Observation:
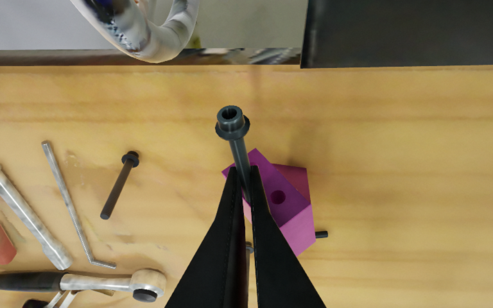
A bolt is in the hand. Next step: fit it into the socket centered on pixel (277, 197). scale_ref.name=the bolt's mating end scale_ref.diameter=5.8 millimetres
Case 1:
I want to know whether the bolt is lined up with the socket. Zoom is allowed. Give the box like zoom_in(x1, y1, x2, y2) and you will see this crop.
zoom_in(200, 130, 300, 230)
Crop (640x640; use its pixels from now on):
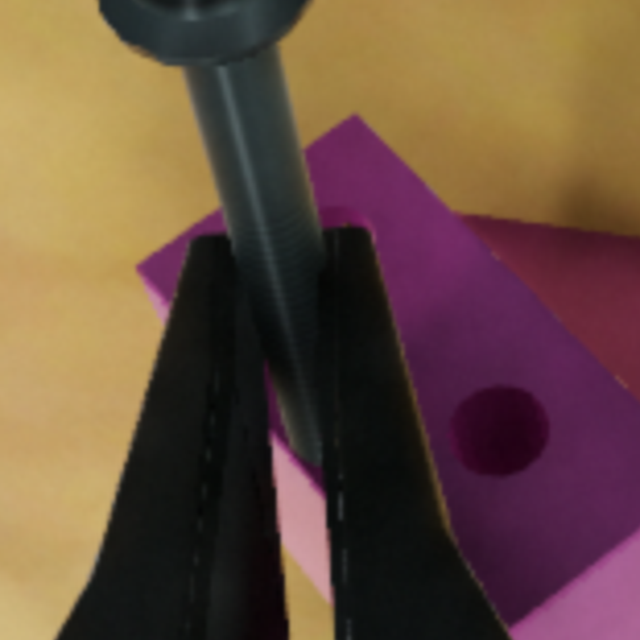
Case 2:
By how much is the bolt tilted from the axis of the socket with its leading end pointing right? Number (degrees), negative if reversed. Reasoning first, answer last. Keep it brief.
Leading end at [328, 436]
30 mm back along its center line: [265, 191]
If it were straight, that would be at [230, 204]
The difference has a component of 37.4 px right
At about 16.36 px/mm, that's 37.4 / 16.36 = 2.3 mm
Its back end leans asin(2.3 / 30) = 4° that way, so its leading end points left
Answer: -4
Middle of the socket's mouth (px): [498, 430]
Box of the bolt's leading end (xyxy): [289, 402, 368, 471]
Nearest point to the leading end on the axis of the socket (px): [490, 400]
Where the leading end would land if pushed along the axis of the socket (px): [341, 465]
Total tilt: 4°
